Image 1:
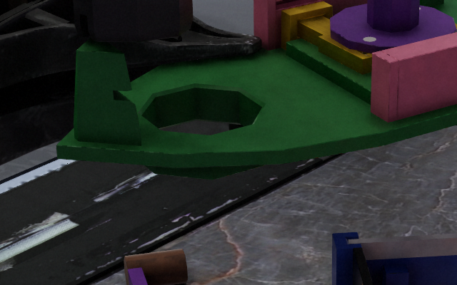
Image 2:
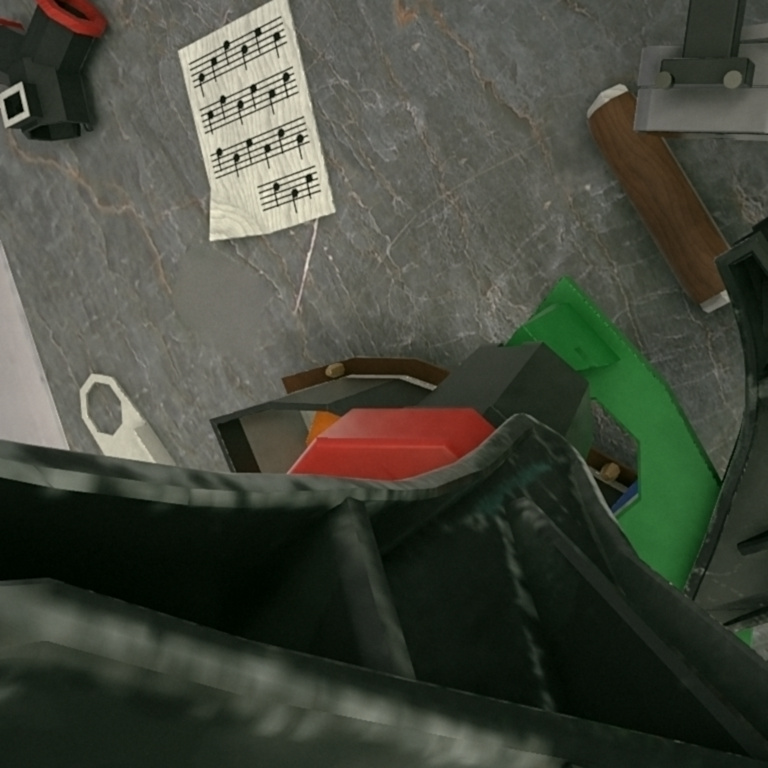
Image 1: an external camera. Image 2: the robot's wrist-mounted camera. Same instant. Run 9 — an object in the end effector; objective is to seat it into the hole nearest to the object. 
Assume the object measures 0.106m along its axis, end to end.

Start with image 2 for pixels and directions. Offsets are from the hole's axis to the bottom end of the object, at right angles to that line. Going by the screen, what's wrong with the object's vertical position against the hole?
It's high
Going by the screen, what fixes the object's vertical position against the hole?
Bring it lower
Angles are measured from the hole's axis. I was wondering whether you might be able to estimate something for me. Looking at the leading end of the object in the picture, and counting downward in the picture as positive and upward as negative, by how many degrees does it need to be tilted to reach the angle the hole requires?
+4°
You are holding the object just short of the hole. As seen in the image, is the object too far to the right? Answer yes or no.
No
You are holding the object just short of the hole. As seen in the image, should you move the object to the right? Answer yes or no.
Yes
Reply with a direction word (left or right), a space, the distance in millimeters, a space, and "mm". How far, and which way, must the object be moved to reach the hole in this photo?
right 3.0 mm
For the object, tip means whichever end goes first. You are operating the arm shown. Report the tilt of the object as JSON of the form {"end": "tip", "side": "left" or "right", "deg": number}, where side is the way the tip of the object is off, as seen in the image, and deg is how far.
{"end": "tip", "side": "left", "deg": 11}
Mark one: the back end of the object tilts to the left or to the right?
right
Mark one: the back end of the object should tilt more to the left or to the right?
left
